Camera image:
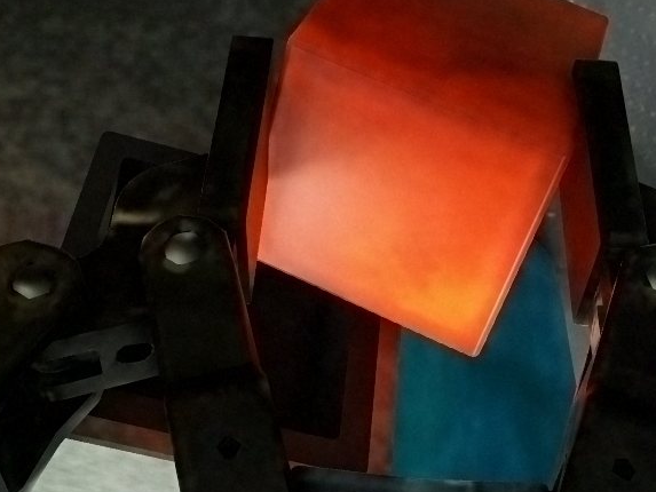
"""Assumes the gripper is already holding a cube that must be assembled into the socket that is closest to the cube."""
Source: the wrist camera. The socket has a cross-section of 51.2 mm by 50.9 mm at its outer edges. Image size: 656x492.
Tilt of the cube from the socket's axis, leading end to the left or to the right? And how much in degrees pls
right, 4°
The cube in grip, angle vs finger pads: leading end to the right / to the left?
left
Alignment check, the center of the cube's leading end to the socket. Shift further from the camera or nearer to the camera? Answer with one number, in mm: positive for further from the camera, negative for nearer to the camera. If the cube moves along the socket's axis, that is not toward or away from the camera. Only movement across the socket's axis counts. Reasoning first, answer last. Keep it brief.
Leading end at (391, 226), socket at (223, 287)
Gap along the axis ≈ 15.0 mm
Pushed straight in, it lands at (368, 271)
Its miss has a component of 73.0 px further from the camera
Scale that way ≈ 4.16 px/mm
Offset = 73.0 / 4.16 = 17.5 mm
Answer: -17.5
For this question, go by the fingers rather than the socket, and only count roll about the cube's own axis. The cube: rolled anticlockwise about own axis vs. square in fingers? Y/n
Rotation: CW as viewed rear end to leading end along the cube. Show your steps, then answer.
Across its leading end, its midline runs from (281, 179) to (503, 275)
Square in the fingers, that would run from (272, 201) to (506, 251)
So it's rolled about 17° clockwise
Answer: no
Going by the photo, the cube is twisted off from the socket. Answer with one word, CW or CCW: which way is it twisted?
CW
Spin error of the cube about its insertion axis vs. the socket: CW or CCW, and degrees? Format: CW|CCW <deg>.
CW 16
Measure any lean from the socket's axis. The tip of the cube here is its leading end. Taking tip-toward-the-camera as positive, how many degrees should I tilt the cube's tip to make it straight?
-7 degrees
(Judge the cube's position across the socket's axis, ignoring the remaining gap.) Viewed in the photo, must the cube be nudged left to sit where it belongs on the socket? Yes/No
Yes
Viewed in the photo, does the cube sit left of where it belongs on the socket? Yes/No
No
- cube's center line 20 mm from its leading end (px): (420, 149)
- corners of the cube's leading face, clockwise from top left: (322, 117), (527, 204), (475, 362), (231, 253)
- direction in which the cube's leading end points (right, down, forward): [-0.26, 0.79, 0.56]
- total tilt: 8°
